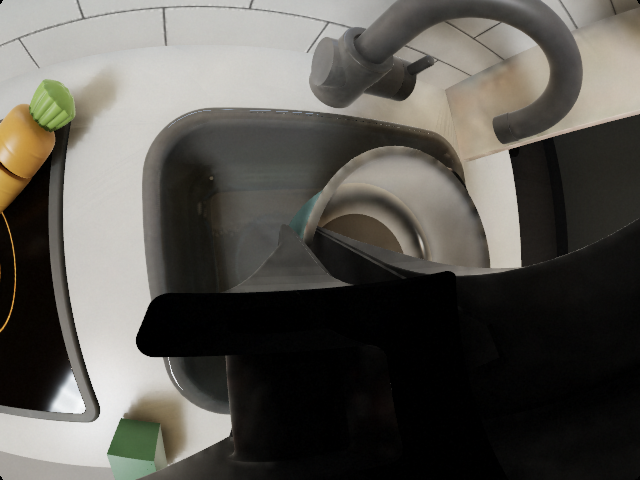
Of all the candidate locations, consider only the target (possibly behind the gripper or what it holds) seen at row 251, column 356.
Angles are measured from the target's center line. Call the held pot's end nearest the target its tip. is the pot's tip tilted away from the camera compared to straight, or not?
no
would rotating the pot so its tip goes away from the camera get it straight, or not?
yes
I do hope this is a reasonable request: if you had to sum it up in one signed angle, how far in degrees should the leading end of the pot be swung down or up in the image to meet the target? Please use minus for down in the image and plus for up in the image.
+4°
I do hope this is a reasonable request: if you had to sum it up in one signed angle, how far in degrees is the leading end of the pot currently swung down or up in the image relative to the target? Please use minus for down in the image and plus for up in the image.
-4°
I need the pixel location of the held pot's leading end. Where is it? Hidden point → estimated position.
[360, 277]
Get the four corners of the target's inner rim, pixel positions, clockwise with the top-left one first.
[157, 118], [454, 141], [469, 329], [192, 416]
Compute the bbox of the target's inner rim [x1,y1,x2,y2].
[157, 118, 469, 416]
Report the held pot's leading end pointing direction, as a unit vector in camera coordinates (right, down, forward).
[-0.44, 0.10, 0.89]
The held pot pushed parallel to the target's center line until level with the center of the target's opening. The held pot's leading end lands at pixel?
[356, 276]
